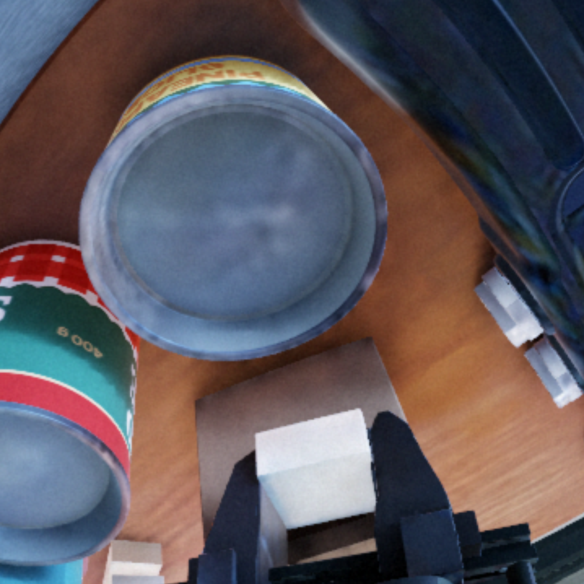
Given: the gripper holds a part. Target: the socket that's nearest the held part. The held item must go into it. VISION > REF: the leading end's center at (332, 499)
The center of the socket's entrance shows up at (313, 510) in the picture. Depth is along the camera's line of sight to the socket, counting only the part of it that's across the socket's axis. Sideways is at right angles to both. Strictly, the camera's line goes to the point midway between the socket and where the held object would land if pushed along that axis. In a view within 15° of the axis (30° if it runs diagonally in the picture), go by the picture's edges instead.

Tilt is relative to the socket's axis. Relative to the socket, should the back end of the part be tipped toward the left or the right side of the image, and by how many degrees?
Toward the left side, 3 degrees

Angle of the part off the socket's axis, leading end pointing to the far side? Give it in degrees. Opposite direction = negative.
0

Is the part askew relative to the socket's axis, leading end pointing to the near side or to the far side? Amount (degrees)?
0°

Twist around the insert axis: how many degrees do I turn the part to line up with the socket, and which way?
5°, counterclockwise

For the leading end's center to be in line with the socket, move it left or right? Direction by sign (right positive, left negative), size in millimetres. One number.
-7

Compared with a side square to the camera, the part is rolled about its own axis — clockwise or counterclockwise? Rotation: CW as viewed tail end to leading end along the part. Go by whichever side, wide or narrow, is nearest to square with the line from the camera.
clockwise

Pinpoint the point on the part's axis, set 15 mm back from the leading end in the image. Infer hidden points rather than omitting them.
(321, 471)

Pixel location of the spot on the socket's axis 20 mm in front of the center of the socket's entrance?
(293, 476)

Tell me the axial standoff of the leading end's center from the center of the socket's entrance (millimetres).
2

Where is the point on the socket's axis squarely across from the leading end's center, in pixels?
(311, 507)

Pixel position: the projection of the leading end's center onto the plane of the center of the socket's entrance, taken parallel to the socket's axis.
(334, 502)
